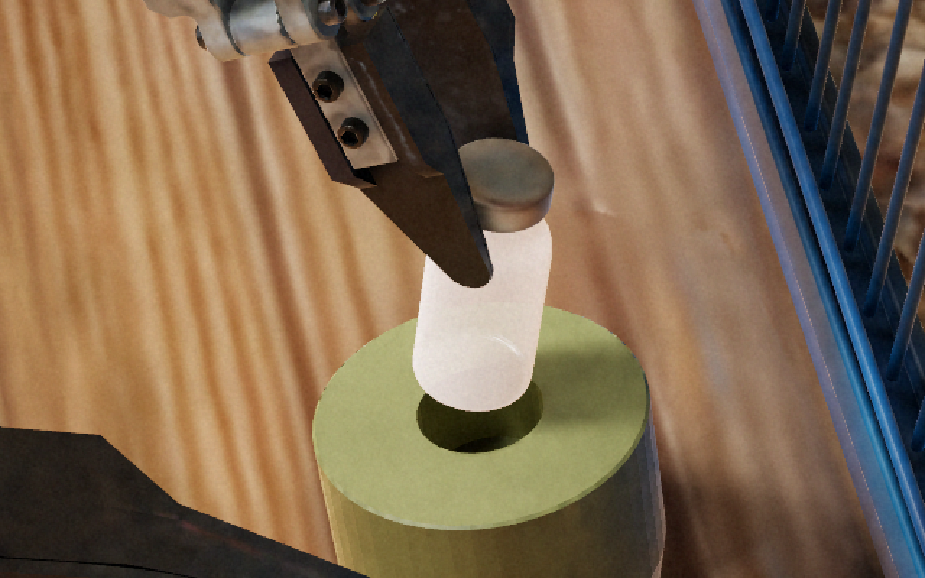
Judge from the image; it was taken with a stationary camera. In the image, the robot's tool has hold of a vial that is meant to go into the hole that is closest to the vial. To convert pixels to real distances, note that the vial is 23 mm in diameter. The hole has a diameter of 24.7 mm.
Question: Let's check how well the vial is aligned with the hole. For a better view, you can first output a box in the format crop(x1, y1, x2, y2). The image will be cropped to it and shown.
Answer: crop(220, 70, 640, 490)
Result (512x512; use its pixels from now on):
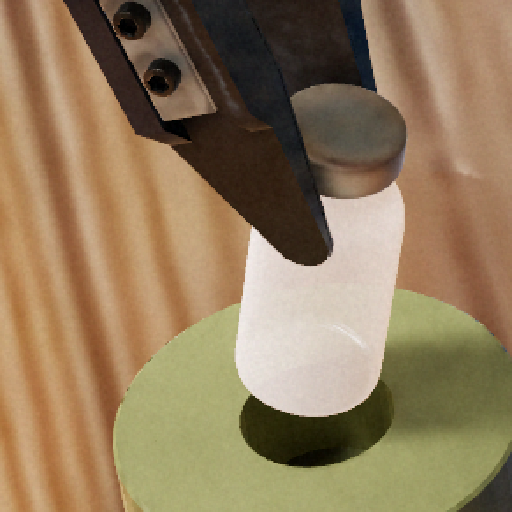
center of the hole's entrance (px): (317, 414)
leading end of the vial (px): (306, 370)
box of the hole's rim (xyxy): [239, 362, 394, 467]
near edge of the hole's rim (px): (325, 466)
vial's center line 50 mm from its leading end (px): (341, 133)
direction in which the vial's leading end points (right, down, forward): [-0.10, 0.73, 0.68]
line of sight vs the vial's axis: 46 deg
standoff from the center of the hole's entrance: 6 mm
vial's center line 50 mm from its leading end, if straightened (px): (264, 120)
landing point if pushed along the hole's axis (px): (310, 396)
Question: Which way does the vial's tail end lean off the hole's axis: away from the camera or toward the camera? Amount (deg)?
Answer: toward, 5 deg
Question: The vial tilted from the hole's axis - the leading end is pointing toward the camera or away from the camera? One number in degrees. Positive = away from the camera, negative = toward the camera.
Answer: +5
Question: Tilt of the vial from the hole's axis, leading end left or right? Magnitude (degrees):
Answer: left, 13 deg
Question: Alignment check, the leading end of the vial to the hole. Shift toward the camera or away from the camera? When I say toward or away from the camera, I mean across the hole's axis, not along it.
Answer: toward
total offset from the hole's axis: 4 mm
